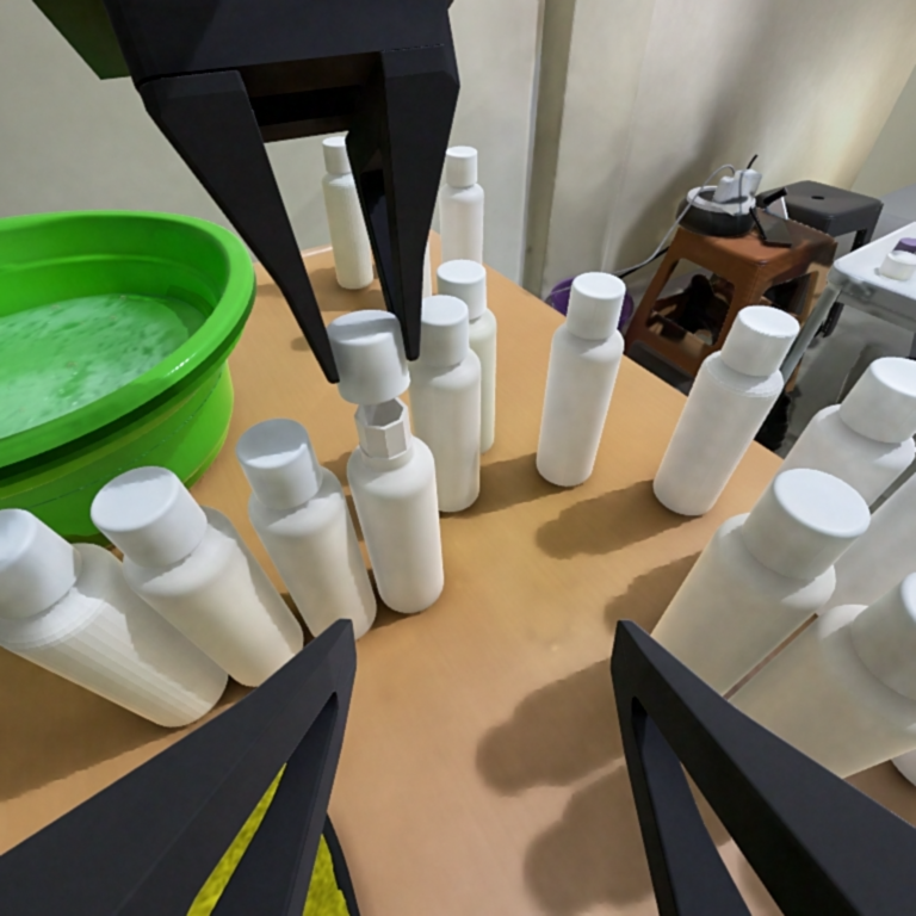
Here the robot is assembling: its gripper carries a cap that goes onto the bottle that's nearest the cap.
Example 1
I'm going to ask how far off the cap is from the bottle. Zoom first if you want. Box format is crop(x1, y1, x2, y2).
crop(280, 260, 470, 450)
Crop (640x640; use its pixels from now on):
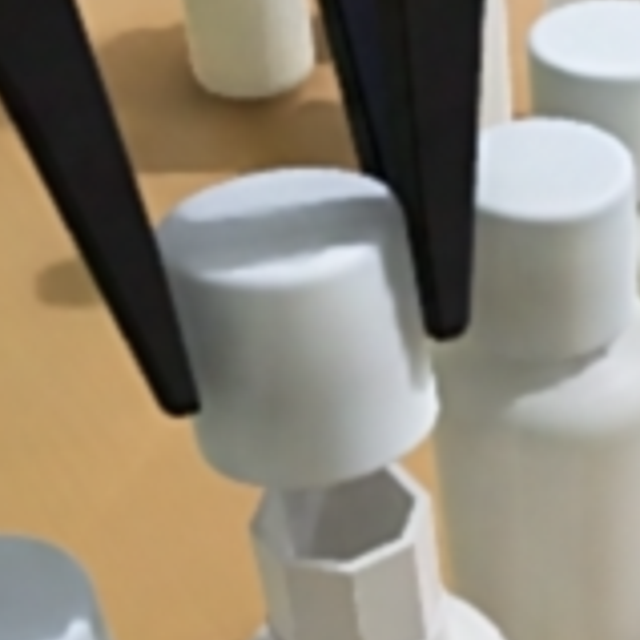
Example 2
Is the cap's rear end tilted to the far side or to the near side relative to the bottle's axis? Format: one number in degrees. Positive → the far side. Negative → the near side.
7
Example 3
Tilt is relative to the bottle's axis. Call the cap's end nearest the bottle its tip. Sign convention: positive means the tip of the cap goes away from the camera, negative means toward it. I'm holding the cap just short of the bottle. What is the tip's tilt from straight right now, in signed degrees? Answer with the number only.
-7
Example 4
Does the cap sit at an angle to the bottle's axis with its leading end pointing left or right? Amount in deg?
2 deg right
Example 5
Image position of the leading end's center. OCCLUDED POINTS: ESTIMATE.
(318, 423)
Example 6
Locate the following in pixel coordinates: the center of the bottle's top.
(339, 511)
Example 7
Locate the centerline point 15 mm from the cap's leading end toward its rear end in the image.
(289, 293)
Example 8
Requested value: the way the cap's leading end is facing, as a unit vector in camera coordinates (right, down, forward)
[0.08, 0.76, 0.64]
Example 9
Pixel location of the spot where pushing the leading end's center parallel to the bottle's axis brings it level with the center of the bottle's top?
(334, 513)
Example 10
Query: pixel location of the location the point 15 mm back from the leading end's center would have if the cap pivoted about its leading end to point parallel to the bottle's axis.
(296, 302)
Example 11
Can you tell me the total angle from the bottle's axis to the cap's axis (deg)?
7
